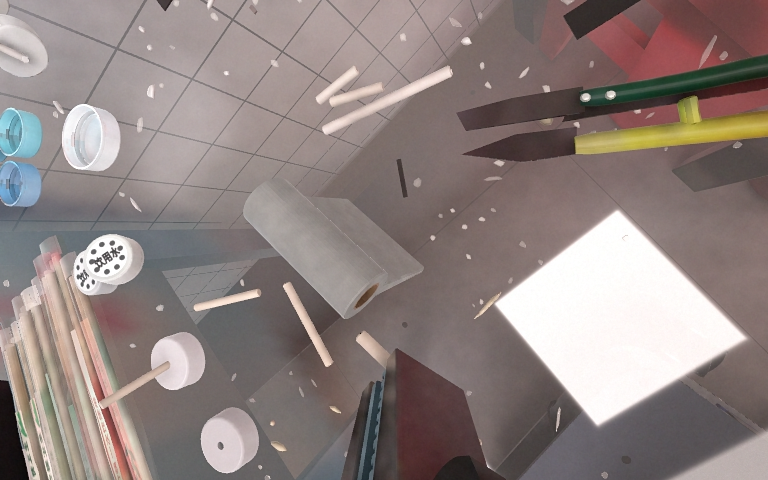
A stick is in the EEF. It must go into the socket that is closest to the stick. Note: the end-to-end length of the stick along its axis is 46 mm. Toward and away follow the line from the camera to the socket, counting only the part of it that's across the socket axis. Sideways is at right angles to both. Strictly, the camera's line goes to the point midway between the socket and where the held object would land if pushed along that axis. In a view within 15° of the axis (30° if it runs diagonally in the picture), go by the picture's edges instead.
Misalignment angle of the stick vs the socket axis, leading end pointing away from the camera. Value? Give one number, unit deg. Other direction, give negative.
2
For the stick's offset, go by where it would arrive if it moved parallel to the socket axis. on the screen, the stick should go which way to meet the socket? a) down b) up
b
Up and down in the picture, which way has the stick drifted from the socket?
Down
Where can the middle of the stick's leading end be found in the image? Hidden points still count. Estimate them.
(359, 334)
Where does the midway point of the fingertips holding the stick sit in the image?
(412, 398)
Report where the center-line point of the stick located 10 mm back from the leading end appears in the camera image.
(383, 357)
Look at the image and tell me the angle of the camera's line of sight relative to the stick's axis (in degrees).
79°
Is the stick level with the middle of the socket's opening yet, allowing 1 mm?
no
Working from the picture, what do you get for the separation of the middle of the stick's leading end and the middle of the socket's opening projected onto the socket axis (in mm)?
6.5 mm
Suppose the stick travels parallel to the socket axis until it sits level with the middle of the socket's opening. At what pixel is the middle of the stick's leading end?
(345, 320)
